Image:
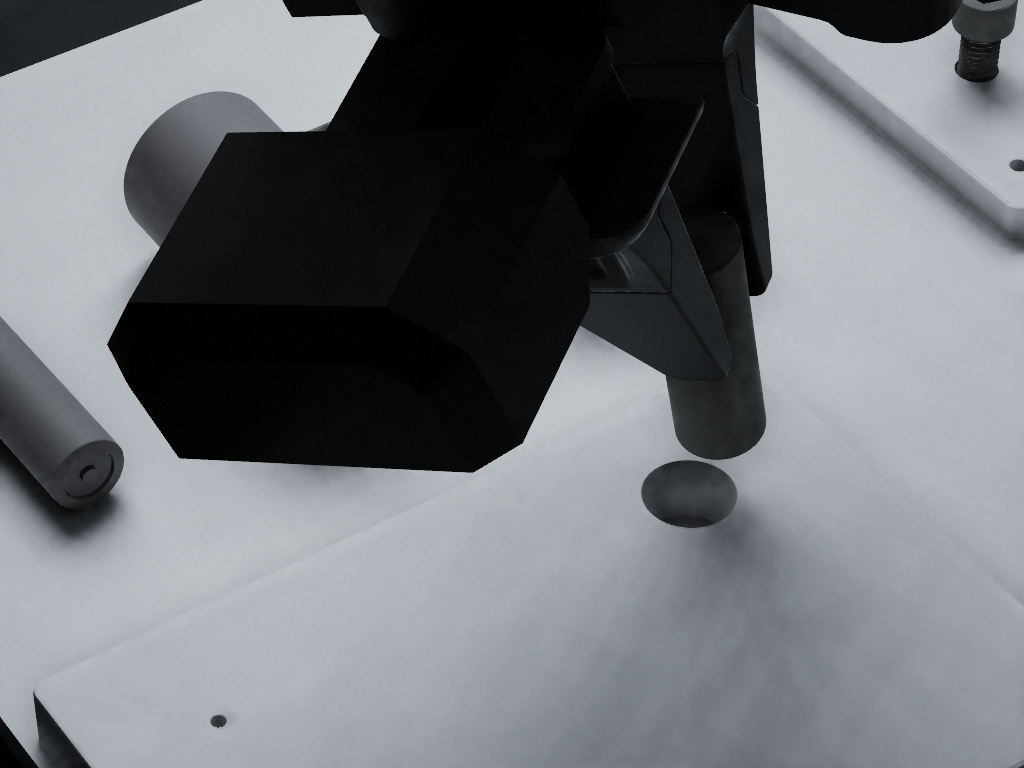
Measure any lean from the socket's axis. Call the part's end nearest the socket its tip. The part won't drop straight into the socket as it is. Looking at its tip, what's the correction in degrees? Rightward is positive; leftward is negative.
-8°
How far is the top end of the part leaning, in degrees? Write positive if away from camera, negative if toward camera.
-9°
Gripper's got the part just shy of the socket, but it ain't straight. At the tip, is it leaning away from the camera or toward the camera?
Away
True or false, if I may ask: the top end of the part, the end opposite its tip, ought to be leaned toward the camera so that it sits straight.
False
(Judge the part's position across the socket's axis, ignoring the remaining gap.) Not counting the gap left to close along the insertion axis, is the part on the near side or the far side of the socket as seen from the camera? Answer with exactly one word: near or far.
far
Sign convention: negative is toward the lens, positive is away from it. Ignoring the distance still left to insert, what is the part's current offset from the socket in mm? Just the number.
5
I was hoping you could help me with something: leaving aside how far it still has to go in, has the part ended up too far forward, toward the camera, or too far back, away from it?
back
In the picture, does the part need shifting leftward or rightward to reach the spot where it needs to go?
It needs shifting leftward.
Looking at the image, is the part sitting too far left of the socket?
No
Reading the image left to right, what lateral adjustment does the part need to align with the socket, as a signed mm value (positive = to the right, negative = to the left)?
-5 mm
